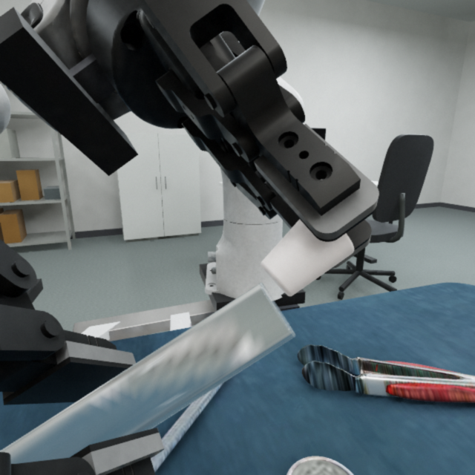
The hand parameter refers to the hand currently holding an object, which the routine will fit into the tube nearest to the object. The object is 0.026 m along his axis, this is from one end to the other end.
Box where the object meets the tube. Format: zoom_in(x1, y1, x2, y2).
zoom_in(200, 230, 360, 390)
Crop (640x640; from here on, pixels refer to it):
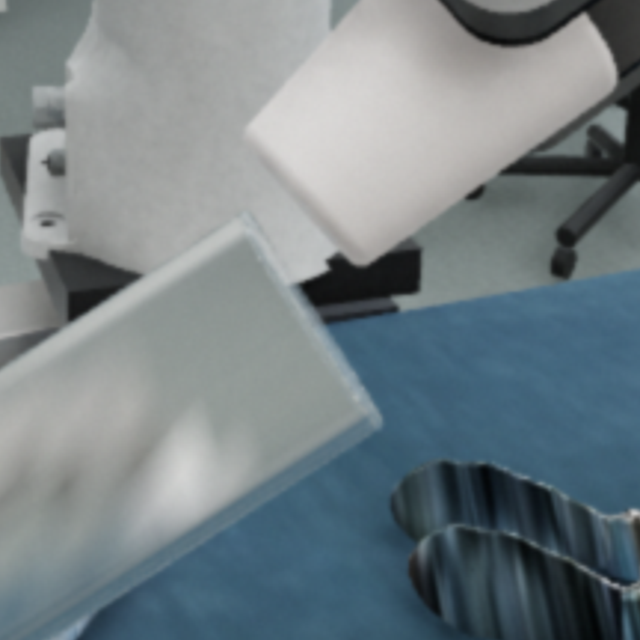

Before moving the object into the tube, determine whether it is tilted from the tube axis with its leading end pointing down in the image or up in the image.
Down

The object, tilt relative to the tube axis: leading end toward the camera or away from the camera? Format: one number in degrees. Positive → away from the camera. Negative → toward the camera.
-1
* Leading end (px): (299, 202)
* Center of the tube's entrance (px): (314, 313)
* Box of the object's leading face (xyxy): [238, 133, 361, 271]
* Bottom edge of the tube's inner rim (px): (377, 411)
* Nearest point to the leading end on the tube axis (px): (354, 288)
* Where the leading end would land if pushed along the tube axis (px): (259, 228)
